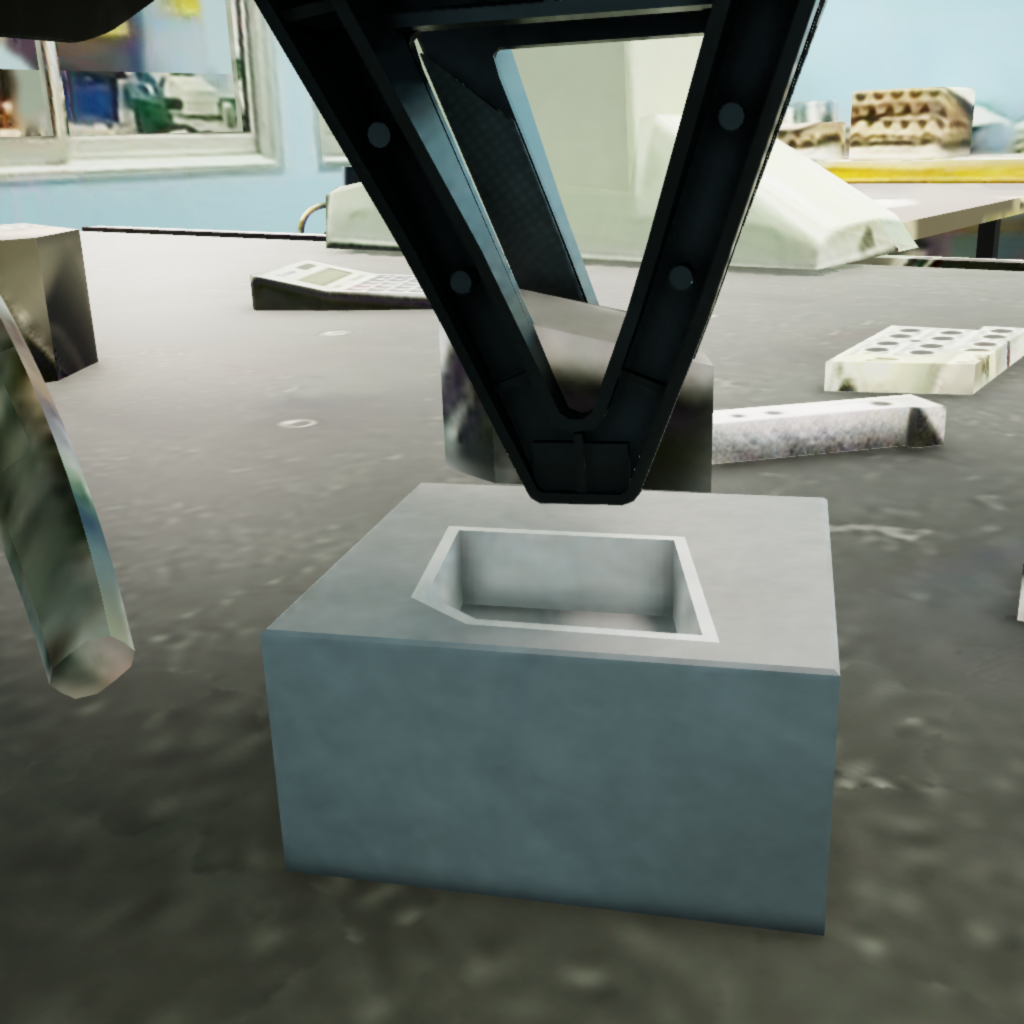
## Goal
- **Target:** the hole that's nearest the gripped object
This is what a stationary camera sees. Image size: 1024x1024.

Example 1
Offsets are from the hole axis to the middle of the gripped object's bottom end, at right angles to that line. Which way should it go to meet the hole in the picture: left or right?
Left
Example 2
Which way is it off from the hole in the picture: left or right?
Right
